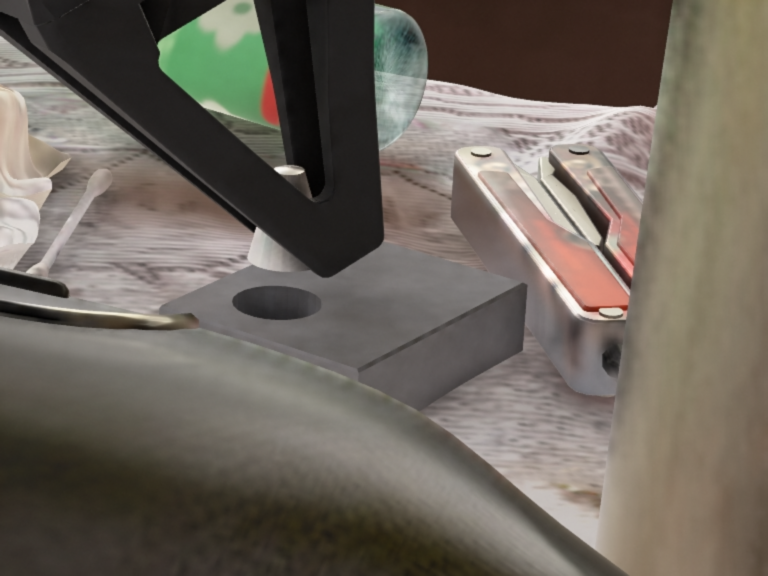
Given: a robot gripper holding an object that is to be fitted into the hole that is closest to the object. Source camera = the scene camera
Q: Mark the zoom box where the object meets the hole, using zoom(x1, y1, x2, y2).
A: zoom(160, 90, 420, 350)
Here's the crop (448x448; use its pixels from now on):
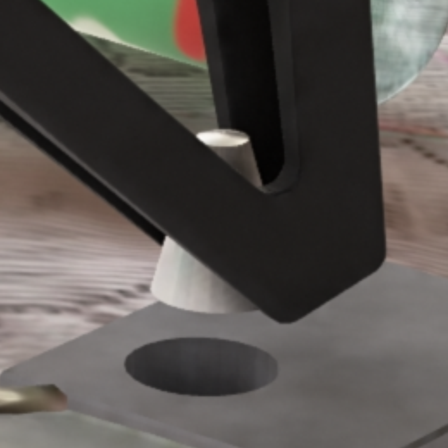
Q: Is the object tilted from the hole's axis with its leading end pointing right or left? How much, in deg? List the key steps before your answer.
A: Leading end at [220, 290]
10 mm back along its center line: [221, 207]
If it were straight, that would be at [224, 207]
The difference has a component of 2.9 px left
At about 8.88 px/mm, that's 2.9 / 8.88 = 0.3 mm
Its upper end leans asin(0.3 / 10) = 2° that way, so its leading end points right
Answer: right, 2 degrees
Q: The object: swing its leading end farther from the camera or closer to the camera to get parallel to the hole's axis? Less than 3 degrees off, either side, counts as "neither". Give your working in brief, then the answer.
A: Leading end at [220, 290]
10 mm back along its center line: [221, 207]
If it were straight, that would be at [224, 207]
The difference has a component of 0.2 px closer to the camera
At about 3.08 px/mm, that's 0.2 / 3.08 = 0.1 mm
Its upper end leans asin(0.1 / 10) = 1° that way, so its leading end points farther from the camera
Answer: neither
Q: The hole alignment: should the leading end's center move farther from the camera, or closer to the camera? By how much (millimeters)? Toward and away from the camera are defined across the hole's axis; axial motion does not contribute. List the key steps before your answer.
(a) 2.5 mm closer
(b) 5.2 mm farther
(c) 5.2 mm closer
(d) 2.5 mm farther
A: Leading end at [220, 290], hole at [202, 366]
Gap along the axis ≈ 8.4 mm
Pushed straight in, it lands at [218, 358]
Its miss has a component of 8.4 px farther from the camera
Scale that way ≈ 3.31 px/mm
Offset = 8.4 / 3.31 = 2.5 mm
Answer: a
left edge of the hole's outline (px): [123, 363]
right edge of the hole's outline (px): [280, 369]
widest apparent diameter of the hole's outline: 157 px
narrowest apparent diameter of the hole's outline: 59 px
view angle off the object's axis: 68 degrees
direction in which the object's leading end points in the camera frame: [-0.02, 0.93, 0.38]
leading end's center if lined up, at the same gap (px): [204, 297]
